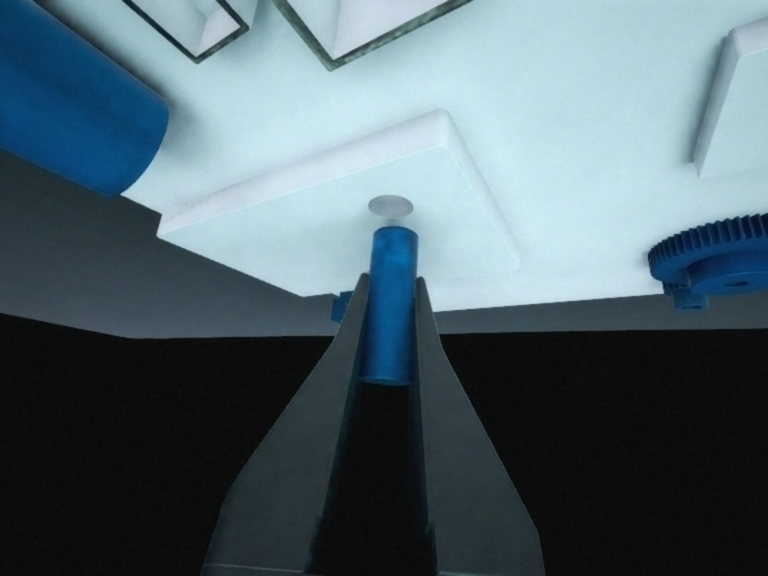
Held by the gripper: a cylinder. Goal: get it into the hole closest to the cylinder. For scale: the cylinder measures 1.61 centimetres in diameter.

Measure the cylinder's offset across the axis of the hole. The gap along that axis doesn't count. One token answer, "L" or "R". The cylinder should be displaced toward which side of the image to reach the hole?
L
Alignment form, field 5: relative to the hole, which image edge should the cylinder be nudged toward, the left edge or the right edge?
Left edge
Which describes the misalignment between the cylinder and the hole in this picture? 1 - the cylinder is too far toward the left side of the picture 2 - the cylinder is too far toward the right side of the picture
2
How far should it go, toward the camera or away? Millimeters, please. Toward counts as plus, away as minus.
-7.3 mm
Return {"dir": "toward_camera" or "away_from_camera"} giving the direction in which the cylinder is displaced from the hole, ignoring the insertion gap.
{"dir": "toward_camera"}
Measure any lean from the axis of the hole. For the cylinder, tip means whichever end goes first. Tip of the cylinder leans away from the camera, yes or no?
Yes
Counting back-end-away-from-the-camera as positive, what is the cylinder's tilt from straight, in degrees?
-3 degrees
